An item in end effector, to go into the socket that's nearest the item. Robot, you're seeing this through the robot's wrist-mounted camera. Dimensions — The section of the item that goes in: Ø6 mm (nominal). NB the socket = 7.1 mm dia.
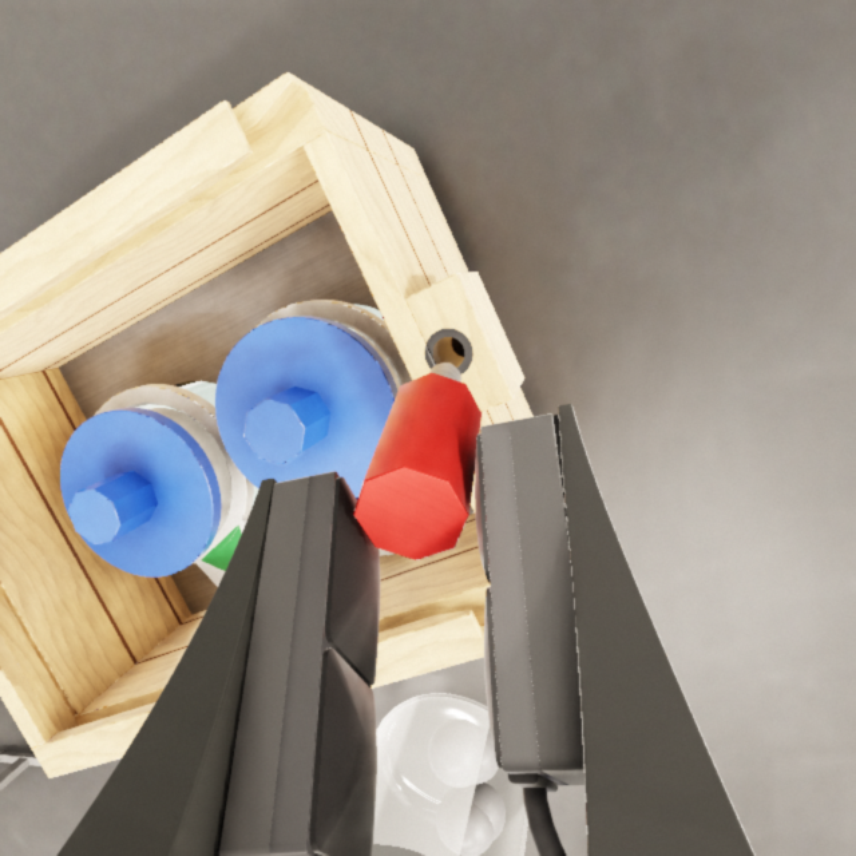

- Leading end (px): (447, 369)
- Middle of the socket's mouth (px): (448, 353)
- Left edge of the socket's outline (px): (432, 352)
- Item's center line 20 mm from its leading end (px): (434, 419)
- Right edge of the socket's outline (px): (464, 353)
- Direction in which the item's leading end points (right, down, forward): [0.13, -0.49, 0.86]
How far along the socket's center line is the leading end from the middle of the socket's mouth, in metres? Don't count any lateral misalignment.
Can't tell exactly when looking along the axis: about 0.012 to 0.028 m. A look from the side would help.
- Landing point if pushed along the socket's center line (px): (468, 353)
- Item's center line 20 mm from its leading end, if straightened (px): (420, 388)
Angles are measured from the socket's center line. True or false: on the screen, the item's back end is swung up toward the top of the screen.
False
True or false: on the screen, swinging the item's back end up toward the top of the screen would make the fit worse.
False
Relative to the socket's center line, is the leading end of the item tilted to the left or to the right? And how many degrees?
6 degrees left
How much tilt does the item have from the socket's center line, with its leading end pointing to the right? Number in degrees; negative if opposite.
-6
